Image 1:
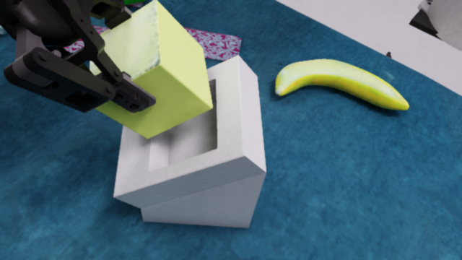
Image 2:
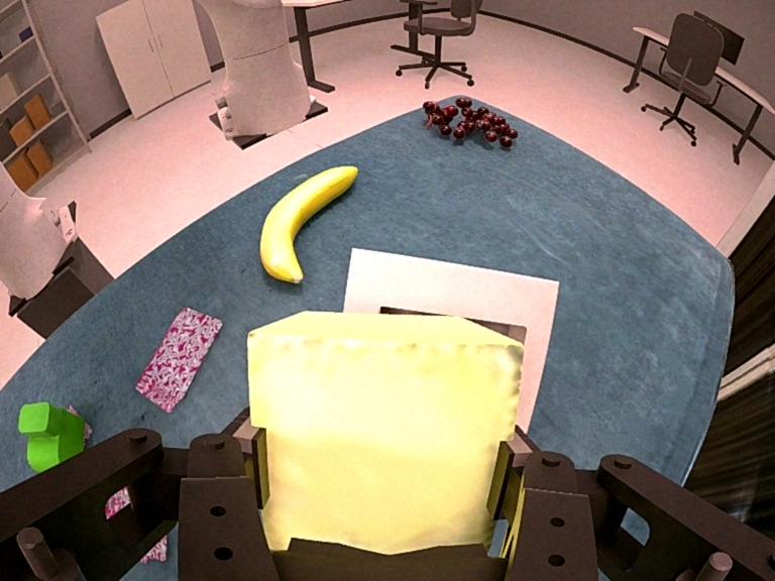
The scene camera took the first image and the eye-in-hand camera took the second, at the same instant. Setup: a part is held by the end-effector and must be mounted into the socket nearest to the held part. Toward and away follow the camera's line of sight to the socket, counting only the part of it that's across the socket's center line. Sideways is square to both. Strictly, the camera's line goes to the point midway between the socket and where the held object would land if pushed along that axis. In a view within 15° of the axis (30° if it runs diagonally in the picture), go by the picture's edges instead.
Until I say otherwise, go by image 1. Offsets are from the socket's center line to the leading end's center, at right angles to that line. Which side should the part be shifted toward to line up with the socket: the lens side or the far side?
the lens side
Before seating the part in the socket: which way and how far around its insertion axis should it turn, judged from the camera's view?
clockwise 6°
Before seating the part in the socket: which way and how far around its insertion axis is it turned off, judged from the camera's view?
counterclockwise 6°
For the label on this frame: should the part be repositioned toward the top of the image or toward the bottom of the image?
Bottom
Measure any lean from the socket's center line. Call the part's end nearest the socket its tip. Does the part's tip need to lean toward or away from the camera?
It needs to lean toward the camera.
